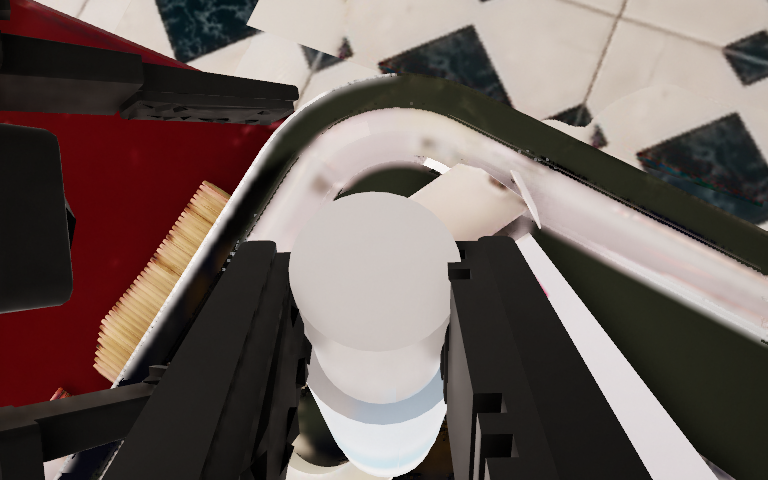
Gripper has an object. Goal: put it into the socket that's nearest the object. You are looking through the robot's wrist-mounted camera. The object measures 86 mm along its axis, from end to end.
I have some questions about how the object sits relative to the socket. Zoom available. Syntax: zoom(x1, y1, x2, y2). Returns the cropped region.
zoom(130, 50, 560, 480)
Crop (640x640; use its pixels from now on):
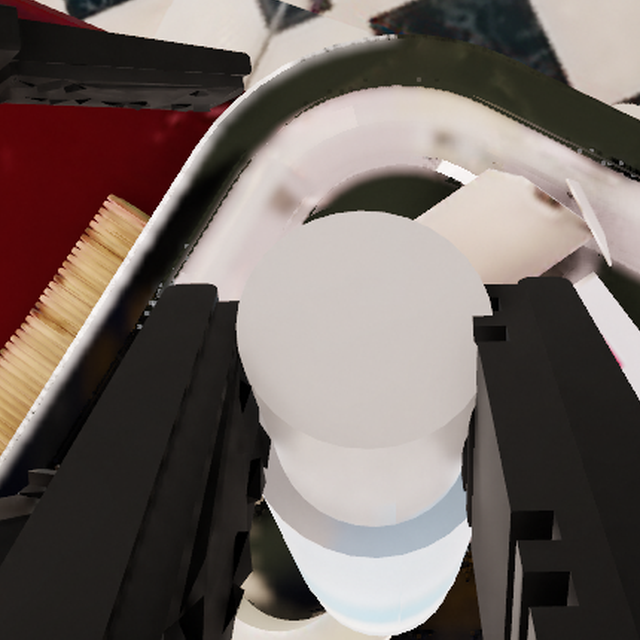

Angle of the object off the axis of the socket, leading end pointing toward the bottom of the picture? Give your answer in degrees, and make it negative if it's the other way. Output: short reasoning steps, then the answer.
Leading end at (379, 558)
50 mm back along its center line: (373, 468)
If it were straight, that would be at (337, 587)
The difference has a component of 119.2 px toward the top of the picture
At about 10.78 px/mm, that's 119.2 / 10.78 = 11.1 mm
Its back end leans asin(11.1 / 50) = 13° that way, so its leading end points toward the bottom of the picture
Final answer: 13

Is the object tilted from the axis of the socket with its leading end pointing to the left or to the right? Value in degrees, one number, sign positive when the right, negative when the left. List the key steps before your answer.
Leading end at (379, 558)
50 mm back along its center line: (373, 468)
If it were straight, that would be at (337, 587)
The difference has a component of 34.5 px to the right
At about 10.4 px/mm, that's 34.5 / 10.4 = 3.3 mm
Its back end leans asin(3.3 / 50) = 4° that way, so its leading end points to the left
Final answer: -4

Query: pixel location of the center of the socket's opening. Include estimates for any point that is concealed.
(280, 546)

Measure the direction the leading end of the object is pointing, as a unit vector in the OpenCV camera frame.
[0.01, 0.43, 0.90]

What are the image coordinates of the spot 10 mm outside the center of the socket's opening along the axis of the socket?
(269, 548)

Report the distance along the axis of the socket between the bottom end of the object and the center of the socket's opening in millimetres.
Can't tell exactly from nearly end-on: probably 15 to 33 mm. A look from the side would settle it.

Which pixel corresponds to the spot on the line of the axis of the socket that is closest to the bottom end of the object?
(249, 553)

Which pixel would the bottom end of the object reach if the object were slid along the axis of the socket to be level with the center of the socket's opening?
(391, 550)

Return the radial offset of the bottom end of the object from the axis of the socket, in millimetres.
19.1
